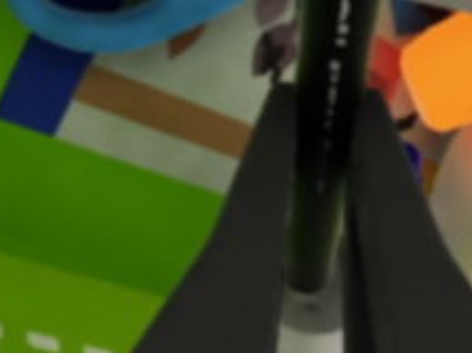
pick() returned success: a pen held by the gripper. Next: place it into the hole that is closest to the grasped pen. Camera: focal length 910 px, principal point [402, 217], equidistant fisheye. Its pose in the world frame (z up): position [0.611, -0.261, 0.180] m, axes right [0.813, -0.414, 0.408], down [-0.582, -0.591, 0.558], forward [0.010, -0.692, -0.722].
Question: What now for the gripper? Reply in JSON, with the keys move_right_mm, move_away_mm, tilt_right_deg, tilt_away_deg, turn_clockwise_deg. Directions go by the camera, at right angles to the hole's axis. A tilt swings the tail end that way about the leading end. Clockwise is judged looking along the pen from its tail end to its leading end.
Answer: {"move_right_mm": 2.0, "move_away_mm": -0.8, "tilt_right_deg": 1, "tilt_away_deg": -5, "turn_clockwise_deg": 0}
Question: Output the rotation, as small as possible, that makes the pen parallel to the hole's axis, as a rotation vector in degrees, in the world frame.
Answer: [4, -3, 2]
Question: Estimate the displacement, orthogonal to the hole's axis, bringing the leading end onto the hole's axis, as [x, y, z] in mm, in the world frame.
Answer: [0.9, -1.3, 1.5]
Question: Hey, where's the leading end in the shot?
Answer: [306, 272]
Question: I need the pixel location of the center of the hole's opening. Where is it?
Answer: [316, 280]
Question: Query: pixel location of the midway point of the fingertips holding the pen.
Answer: [323, 109]
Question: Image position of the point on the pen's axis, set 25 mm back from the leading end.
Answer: [314, 200]
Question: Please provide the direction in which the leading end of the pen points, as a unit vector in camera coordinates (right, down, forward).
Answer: [-0.15, 0.51, 0.85]
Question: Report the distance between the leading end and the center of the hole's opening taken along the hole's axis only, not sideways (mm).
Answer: 1.3 mm
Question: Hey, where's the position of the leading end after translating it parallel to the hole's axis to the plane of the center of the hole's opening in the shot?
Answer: [305, 275]
